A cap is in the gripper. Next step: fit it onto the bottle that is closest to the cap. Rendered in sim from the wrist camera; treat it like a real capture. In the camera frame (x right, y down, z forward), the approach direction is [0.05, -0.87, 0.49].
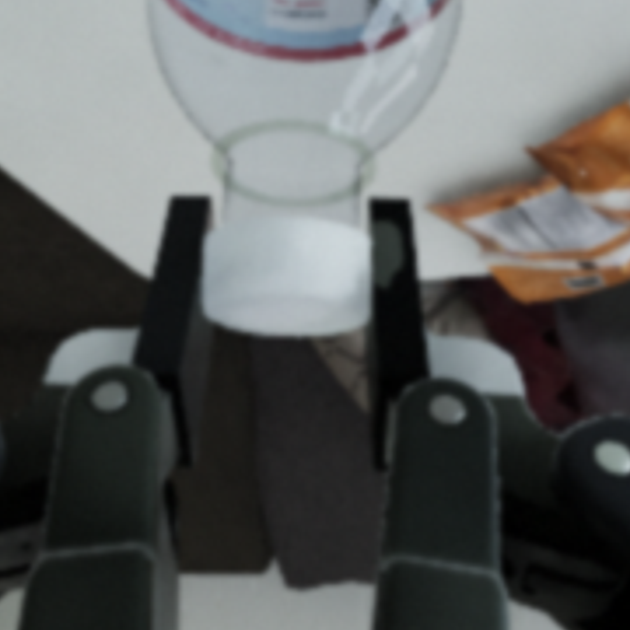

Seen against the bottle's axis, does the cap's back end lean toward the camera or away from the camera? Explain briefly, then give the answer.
If it were straight, the cap would be seen about 65° from end-on
It's seen about 71° from end-on
Its back end leans 71 - 65 = 6° away from the camera, so its leading end points toward the camera
So: Away

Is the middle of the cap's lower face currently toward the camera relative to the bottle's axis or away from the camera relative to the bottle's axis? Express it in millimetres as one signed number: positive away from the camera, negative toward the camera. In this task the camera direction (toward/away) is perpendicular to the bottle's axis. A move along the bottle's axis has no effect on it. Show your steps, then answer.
Leading end at (289, 247), bottle at (290, 223)
Gap along the axis ≈ 3.3 mm
Pushed straight on, it lands at (290, 229)
Its miss has a component of 6.2 px away from the camera
Scale that way ≈ 2.71 px/mm
Offset = 6.2 / 2.71 = 2.3 mm
So: 2.3

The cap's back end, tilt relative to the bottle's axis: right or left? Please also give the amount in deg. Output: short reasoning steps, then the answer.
Leading end at (289, 247)
10 mm back along its center line: (287, 307)
If it were straight, that would be at (286, 305)
The difference has a component of 0.9 px right
At about 6.39 px/mm, that's 0.9 / 6.39 = 0.1 mm
Its back end leans asin(0.1 / 10) = 1° that way, so its leading end points left
So: Right, 1°
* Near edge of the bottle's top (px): (292, 189)
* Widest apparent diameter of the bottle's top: 139 px
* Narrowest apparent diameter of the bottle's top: 62 px
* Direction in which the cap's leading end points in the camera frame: [0.04, -0.91, 0.41]
